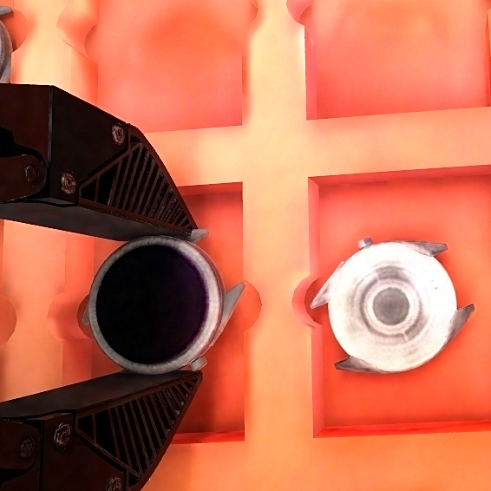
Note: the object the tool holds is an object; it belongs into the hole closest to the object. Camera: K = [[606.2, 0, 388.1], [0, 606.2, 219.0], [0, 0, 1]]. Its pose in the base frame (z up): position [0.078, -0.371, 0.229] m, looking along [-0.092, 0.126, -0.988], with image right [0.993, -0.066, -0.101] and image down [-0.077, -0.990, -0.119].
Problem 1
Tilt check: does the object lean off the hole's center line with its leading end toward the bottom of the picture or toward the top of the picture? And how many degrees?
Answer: 1° down
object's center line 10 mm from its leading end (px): [151, 303]
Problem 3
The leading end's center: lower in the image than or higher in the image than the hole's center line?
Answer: higher
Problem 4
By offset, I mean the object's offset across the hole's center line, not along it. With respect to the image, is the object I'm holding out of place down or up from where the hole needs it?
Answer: up
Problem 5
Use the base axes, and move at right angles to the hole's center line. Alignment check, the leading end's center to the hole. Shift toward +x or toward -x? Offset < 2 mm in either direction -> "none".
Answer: -x
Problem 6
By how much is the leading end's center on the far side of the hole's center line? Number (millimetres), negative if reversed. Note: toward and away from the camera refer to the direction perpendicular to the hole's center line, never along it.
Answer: -5.4
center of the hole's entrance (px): [153, 313]
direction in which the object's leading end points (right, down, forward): [0.09, 0.13, 0.99]
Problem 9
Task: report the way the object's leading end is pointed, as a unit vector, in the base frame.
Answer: [-0.01, -0.01, -1.00]
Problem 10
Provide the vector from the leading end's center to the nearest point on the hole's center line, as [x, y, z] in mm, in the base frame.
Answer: [-5.4, -2.9, 0.0]
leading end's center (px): [166, 303]
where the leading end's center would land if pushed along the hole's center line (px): [169, 303]
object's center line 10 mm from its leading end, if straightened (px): [151, 304]
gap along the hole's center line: 1.6 mm
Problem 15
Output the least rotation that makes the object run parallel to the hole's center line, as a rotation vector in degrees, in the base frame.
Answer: [1, 0, 0]
